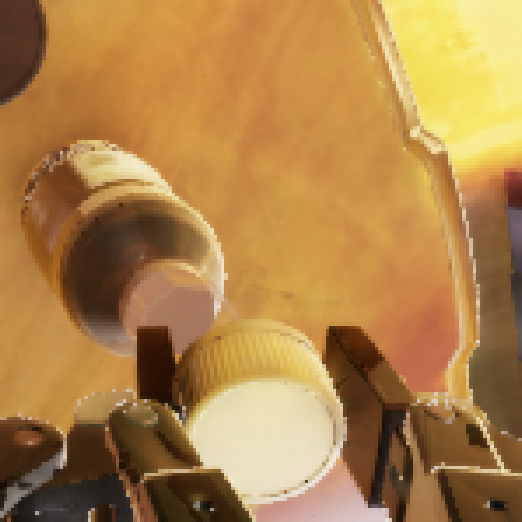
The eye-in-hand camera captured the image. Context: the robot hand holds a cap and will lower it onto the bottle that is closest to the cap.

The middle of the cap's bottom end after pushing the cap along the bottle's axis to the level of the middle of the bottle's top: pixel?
(202, 334)
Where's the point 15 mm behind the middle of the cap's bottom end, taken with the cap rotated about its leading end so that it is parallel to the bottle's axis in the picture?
(272, 415)
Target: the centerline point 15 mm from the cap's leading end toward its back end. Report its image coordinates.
(259, 429)
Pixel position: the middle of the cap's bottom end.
(247, 386)
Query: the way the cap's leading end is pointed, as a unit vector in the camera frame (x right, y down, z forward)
[-0.01, -0.47, 0.88]
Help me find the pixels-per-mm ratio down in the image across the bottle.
3.7
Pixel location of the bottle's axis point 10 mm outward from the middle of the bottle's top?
(199, 345)
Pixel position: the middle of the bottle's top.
(188, 332)
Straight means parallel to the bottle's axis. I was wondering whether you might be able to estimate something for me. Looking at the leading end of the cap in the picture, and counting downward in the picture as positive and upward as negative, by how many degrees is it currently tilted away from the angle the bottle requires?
-12°
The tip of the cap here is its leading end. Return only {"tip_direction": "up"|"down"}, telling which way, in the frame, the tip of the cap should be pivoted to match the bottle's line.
{"tip_direction": "down"}
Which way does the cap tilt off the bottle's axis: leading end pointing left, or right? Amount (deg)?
9° right
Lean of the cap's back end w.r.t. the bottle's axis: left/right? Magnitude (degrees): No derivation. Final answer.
9° left
